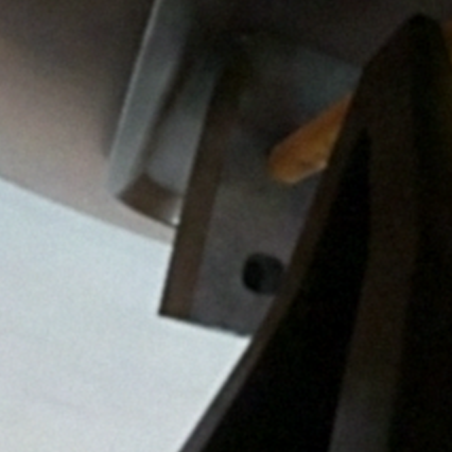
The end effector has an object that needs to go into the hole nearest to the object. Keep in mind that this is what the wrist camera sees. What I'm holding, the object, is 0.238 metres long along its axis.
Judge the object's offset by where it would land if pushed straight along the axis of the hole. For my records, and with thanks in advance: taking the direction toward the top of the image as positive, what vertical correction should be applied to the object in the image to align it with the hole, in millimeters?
+3 mm
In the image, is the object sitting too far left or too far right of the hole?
Left
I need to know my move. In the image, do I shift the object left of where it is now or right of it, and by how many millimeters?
Right of it, 1 mm
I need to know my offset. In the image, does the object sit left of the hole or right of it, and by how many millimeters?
Left of it, 1 mm
